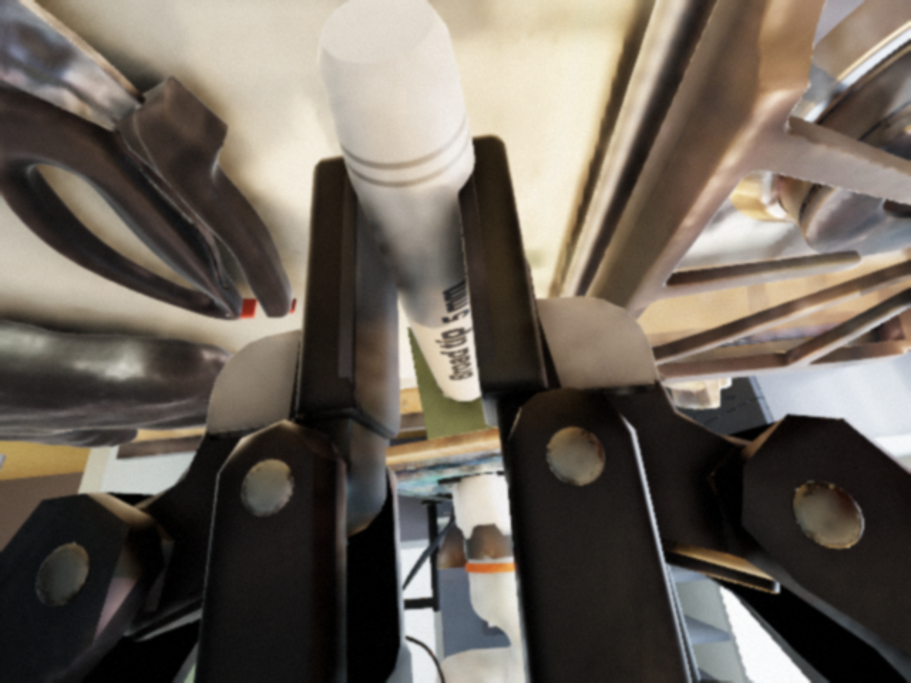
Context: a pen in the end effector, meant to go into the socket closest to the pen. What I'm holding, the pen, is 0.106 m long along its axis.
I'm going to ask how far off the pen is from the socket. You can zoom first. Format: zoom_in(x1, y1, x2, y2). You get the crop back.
zoom_in(380, 270, 610, 500)
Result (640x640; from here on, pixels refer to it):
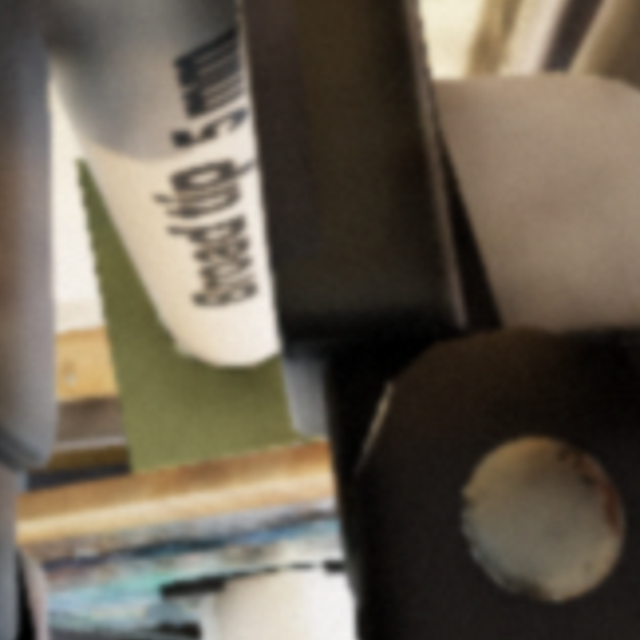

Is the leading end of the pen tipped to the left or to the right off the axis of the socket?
right

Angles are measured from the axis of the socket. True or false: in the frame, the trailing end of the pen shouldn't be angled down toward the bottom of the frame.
False

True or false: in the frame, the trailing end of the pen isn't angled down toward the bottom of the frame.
True

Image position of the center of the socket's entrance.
(232, 295)

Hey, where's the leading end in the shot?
(233, 292)

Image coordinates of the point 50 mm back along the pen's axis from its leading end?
(183, 96)

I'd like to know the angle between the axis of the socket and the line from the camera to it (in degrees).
2°

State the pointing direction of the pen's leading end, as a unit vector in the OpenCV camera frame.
[0.10, 0.39, 0.92]

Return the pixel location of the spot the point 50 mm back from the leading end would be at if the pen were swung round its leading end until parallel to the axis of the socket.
(225, 318)

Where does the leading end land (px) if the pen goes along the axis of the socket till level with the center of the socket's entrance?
(234, 290)
